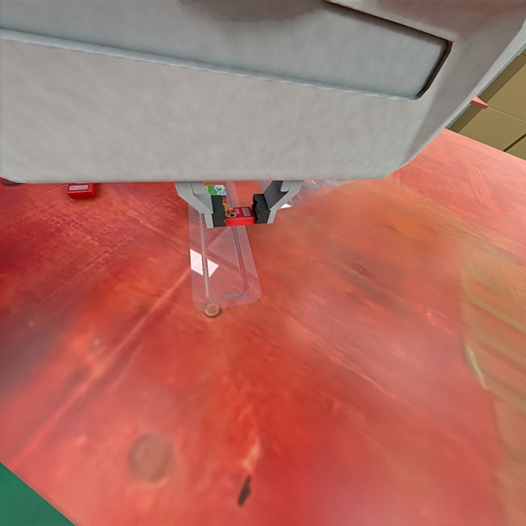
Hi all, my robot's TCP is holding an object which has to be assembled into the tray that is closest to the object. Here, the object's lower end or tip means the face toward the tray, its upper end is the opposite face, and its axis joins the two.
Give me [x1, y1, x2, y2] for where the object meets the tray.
[200, 140, 420, 360]
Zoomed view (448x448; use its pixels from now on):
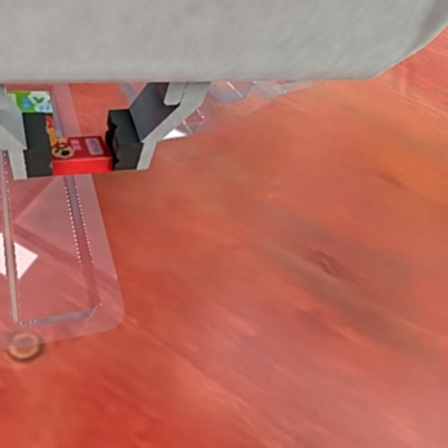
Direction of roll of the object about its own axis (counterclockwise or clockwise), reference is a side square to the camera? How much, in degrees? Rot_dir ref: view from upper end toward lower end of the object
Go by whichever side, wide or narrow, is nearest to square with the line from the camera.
10° counterclockwise
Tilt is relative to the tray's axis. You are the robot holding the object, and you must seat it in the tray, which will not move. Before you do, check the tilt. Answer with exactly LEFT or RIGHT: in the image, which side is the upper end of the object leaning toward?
LEFT
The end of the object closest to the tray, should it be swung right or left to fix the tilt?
It should be swung left.
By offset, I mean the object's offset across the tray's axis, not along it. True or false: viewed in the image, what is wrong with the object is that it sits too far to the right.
True
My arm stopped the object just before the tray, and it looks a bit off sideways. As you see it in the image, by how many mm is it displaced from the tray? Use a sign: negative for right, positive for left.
-17.3 mm
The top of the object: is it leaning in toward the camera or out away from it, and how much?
Out away from the camera, 10 degrees
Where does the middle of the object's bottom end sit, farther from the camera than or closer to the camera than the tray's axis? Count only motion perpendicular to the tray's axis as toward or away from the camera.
farther
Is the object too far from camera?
Yes
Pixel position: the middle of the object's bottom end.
(79, 162)
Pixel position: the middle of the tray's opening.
(36, 175)
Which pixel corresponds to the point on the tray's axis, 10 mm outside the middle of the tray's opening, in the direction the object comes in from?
(35, 157)
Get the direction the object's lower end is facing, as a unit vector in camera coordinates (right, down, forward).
[-0.12, 0.64, 0.76]
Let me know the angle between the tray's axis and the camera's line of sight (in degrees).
43
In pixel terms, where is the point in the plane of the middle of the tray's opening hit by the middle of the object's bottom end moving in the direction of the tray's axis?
(79, 171)
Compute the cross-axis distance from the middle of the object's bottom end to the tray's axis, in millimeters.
17.7
